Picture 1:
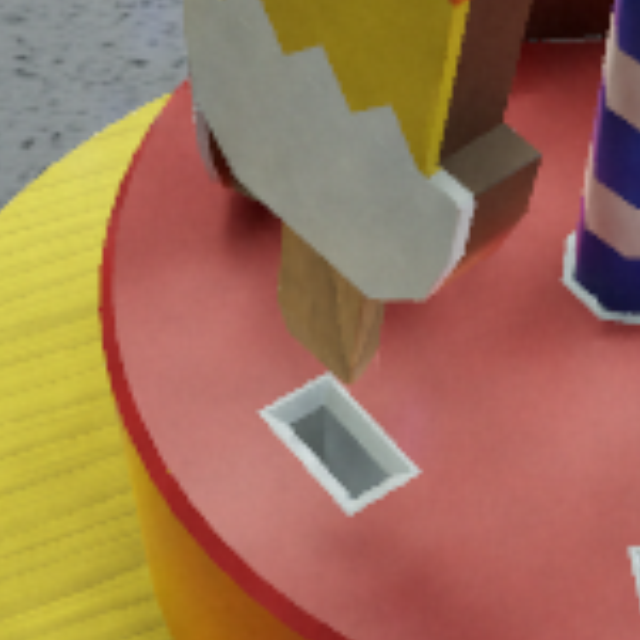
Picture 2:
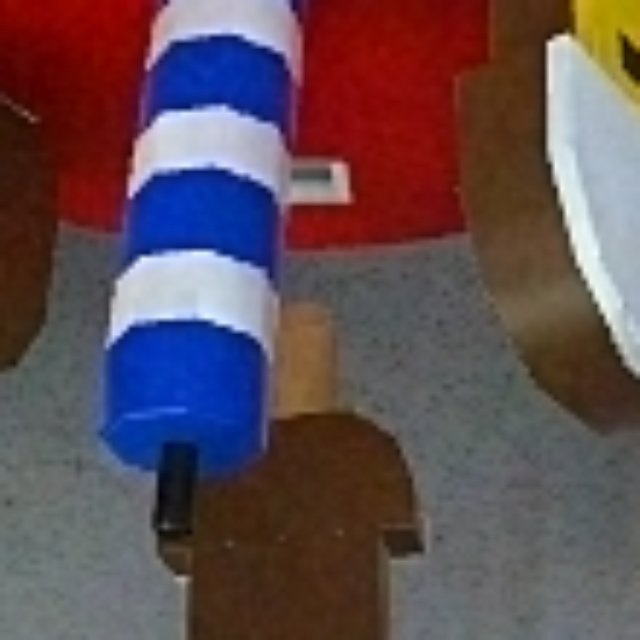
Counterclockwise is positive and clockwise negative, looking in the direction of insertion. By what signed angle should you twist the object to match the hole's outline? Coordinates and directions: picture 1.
-7°
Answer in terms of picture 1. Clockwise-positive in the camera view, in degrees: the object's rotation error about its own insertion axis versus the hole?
-7°
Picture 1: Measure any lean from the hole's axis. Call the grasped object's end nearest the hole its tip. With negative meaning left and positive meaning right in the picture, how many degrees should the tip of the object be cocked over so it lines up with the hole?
6°
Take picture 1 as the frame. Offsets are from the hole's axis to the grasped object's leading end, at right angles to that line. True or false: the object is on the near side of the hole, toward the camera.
True
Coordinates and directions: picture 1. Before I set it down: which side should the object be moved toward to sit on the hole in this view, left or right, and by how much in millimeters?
Right, 1.3 millimeters
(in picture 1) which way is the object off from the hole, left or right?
left
